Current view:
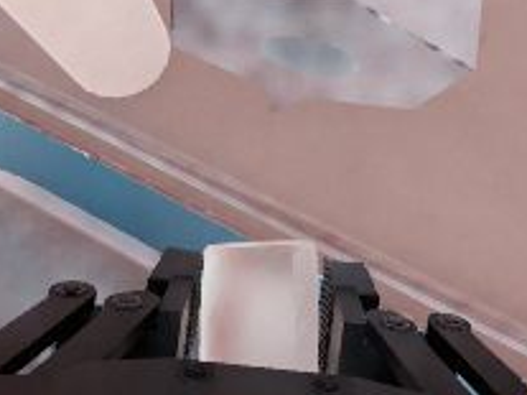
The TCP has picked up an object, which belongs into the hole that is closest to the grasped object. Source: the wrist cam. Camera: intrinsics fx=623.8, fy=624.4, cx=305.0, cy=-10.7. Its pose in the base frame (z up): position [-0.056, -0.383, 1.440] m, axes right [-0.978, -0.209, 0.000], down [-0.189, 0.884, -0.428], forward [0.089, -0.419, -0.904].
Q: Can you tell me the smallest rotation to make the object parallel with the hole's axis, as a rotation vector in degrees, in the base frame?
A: [6, 0, -14]

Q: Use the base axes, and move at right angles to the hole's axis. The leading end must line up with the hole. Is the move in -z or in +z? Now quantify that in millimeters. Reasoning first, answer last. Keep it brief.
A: Move right ≈ 1.6 mm, along [-1.00, 0.00, -0.07]
Move away from the camera ≈ -2.3 mm, along [0.07, 0.00, -1.00]
z: 1.6 × -0.07 + -2.3 × -1.0 = 2.2 mm
Answer: +z, 2.2 mm

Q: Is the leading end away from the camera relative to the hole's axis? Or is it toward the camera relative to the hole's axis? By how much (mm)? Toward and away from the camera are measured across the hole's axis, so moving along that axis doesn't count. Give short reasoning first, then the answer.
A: Leading end at (259, 243), hole at (308, 58)
Gap along the axis ≈ 41.9 mm
Pushed straight in, it lands at (301, 59)
Its miss has a component of 3.1 px away from the camera
Scale that way ≈ 1.35 px/mm
Offset = 3.1 / 1.35 = 2.3 mm
Answer: Away, 2.3 mm

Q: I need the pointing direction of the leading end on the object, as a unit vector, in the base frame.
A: [0.24, -0.97, 0.10]

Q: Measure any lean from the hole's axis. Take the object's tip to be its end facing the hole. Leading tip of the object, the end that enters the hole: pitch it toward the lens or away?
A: Away

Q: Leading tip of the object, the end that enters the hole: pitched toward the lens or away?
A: Toward the lens

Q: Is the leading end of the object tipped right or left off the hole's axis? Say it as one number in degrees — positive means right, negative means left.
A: -14

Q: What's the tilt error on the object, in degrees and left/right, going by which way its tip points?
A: 14° left
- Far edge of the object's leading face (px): (259, 241)
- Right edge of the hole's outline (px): (359, 69)
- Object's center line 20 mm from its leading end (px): (259, 351)
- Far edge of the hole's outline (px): (304, 73)
